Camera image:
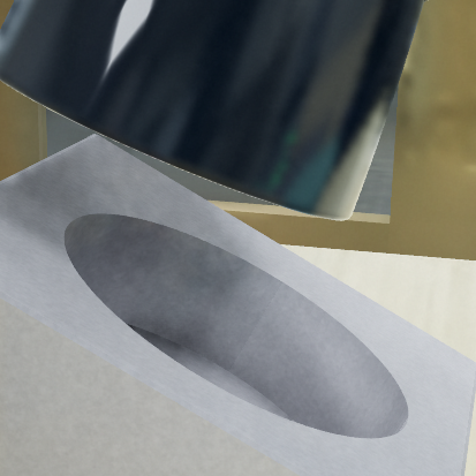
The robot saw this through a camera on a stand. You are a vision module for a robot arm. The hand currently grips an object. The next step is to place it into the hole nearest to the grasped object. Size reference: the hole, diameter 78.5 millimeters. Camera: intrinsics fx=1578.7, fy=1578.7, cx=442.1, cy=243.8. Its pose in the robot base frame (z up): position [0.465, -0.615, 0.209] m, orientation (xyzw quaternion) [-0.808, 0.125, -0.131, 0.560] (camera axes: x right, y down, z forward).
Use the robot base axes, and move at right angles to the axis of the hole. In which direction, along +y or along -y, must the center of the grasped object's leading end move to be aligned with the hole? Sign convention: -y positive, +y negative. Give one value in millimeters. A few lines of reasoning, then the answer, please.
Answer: Move right ≈ 30.0 mm, along [0.82, -0.35, -0.45]
Move farther from the camera ≈ -2.3 mm, along [0.35, 0.93, -0.10]
y: 30.0 × -0.35 + -2.3 × 0.93 = -12.6 mm
Answer: 12.6
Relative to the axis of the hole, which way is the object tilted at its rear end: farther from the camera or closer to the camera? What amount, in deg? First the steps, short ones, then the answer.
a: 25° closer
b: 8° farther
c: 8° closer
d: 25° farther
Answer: Leading end at (171, 142)
20 mm back along its center line: (210, 49)
If it were straight, that would be at (220, 56)
The difference has a component of 2.6 px farther from the camera
At about 0.95 px/mm, that's 2.6 / 0.95 = 2.7 mm
Its rear end leans asin(2.7 / 20) = 8° that way, so its leading end points closer to the camera
Answer: b
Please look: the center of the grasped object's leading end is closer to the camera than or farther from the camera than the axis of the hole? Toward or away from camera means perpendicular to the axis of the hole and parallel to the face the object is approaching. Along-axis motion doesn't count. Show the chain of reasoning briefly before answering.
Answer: Leading end at (171, 142), hole at (241, 320)
Gap along the axis ≈ 24.3 mm
Pushed straight in, it lands at (113, 244)
Its miss has a component of 3.5 px farther from the camera
Scale that way ≈ 1.55 px/mm
Offset = 3.5 / 1.55 = 2.3 mm
Answer: Farther
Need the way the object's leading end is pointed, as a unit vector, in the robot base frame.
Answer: [-0.40, -0.09, -0.91]
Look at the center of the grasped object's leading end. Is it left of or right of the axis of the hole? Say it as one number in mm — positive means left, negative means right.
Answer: 30.0
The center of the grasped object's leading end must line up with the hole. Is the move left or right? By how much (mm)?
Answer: Right, 30.0 mm
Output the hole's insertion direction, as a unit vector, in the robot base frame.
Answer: [-0.46, 0.08, -0.89]
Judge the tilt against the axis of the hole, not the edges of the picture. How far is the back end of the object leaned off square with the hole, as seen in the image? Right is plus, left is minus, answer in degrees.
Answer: -7°
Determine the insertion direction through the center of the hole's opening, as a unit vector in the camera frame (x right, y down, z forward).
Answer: [-0.52, 0.83, 0.21]
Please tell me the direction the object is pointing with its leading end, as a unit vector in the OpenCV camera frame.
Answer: [-0.41, 0.91, 0.09]
